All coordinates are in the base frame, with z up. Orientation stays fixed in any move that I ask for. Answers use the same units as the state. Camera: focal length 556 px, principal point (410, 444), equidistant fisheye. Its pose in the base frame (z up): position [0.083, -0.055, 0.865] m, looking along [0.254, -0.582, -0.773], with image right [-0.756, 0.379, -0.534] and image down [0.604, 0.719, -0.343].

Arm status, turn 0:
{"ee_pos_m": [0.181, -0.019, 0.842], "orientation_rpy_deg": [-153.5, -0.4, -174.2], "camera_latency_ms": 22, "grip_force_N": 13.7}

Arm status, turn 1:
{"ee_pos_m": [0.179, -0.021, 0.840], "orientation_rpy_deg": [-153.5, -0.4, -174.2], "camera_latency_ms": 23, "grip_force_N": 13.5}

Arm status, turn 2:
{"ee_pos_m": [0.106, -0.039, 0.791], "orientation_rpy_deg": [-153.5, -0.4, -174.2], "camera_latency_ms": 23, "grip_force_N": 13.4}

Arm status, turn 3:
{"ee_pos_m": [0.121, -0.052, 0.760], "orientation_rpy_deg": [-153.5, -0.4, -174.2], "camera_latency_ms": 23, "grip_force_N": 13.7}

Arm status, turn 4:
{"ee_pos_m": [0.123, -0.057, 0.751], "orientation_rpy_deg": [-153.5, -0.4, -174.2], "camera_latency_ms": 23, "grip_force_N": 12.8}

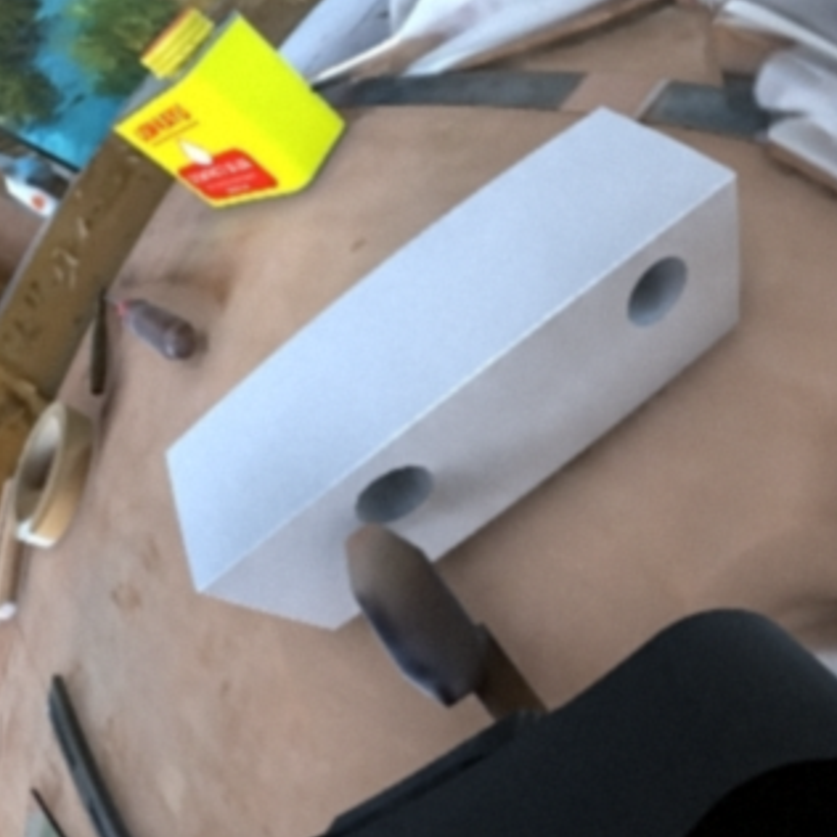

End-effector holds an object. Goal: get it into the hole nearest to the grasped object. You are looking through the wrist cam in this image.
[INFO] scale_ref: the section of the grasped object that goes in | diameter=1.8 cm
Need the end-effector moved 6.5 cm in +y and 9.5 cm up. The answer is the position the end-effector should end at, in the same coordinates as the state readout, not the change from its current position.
[0.123, 0.008, 0.846]
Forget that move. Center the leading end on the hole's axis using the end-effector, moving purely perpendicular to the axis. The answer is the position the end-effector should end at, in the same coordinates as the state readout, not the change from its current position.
[0.113, -0.058, 0.749]
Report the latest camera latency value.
23 ms
